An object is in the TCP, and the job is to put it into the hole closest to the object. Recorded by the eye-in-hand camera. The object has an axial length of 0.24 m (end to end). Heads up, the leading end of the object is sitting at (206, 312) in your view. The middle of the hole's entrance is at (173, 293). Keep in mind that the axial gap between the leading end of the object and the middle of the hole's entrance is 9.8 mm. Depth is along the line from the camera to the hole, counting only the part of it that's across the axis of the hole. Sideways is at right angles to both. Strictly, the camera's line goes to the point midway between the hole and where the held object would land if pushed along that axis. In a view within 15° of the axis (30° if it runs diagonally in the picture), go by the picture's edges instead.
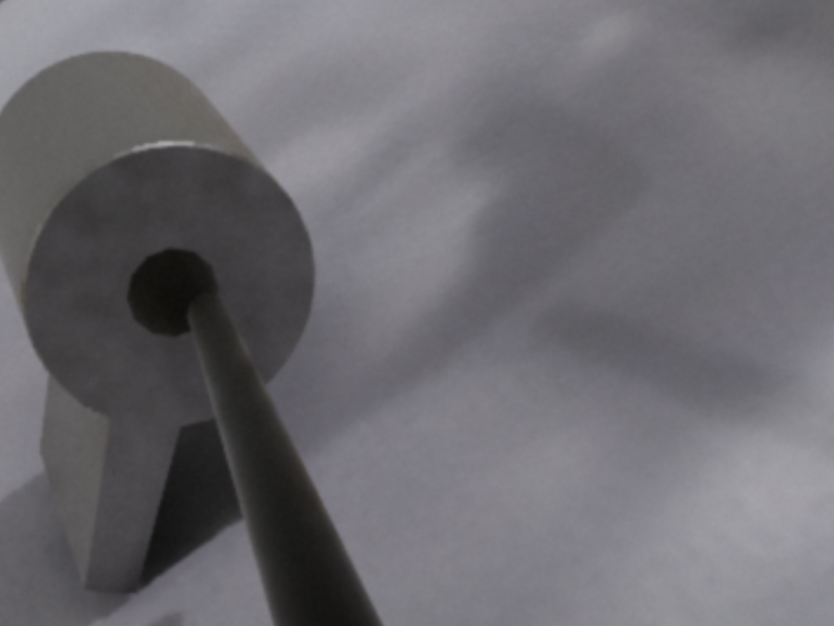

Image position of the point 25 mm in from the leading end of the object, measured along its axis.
(226, 363)
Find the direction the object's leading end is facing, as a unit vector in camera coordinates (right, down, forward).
[-0.14, -0.40, 0.90]
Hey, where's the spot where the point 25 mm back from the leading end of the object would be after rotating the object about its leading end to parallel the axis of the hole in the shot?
(262, 404)
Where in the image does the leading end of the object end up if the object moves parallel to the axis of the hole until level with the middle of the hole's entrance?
(188, 281)
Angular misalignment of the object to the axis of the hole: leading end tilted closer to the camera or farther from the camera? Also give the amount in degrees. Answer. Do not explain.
13° farther
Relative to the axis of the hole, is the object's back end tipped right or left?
left
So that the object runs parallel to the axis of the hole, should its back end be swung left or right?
right
